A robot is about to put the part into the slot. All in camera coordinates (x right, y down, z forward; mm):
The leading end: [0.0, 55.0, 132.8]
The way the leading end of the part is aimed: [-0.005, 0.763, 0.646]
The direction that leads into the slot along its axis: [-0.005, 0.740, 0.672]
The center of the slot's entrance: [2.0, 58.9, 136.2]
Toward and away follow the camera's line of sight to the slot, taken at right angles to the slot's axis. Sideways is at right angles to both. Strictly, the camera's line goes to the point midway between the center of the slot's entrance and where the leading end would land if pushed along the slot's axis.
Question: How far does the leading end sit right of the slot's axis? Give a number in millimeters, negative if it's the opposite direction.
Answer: -2.0

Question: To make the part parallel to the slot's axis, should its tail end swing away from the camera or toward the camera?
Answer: Toward

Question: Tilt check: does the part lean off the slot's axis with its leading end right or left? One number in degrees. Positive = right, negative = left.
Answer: 0.1
